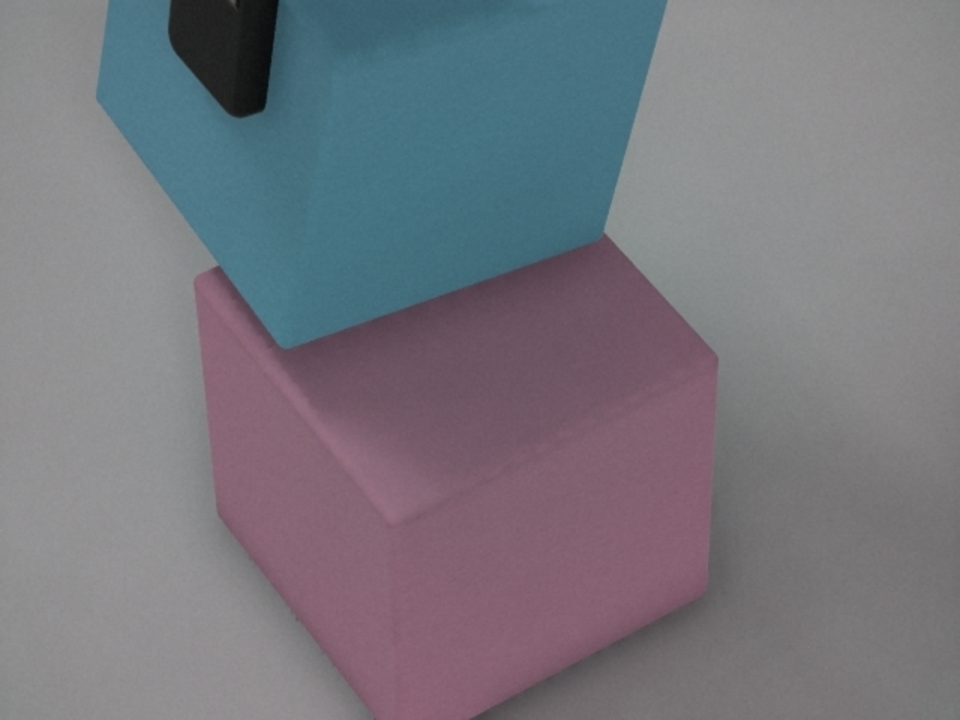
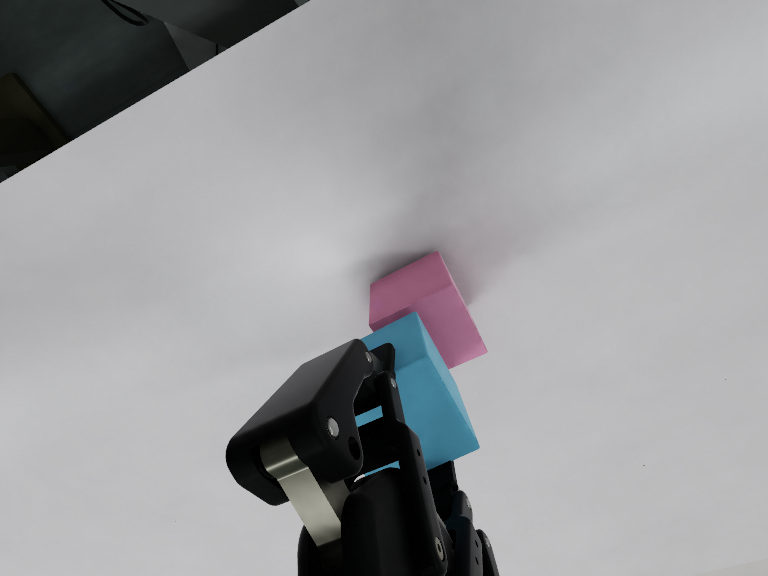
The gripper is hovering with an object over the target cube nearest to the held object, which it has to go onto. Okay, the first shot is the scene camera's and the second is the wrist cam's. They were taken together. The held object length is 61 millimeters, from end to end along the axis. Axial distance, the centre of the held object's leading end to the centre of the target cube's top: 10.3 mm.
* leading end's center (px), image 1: (347, 170)
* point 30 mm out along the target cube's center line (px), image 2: (436, 369)

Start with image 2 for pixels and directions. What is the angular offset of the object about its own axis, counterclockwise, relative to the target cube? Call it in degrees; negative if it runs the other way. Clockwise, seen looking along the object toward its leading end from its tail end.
0
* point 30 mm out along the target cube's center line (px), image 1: (449, 182)
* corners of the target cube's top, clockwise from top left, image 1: (187, 274), (509, 122), (724, 355), (391, 524)
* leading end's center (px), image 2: (396, 368)

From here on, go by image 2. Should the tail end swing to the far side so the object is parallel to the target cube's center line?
yes
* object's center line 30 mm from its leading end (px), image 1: (375, 32)
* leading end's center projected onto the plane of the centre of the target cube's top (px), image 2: (395, 358)
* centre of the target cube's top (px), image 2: (429, 339)

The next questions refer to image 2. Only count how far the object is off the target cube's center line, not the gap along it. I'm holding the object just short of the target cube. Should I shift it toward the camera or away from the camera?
I should shift it toward the camera.
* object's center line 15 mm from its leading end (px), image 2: (397, 380)
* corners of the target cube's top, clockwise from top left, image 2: (367, 325), (453, 283), (489, 353), (409, 387)
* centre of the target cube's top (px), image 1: (453, 314)
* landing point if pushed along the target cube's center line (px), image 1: (350, 214)
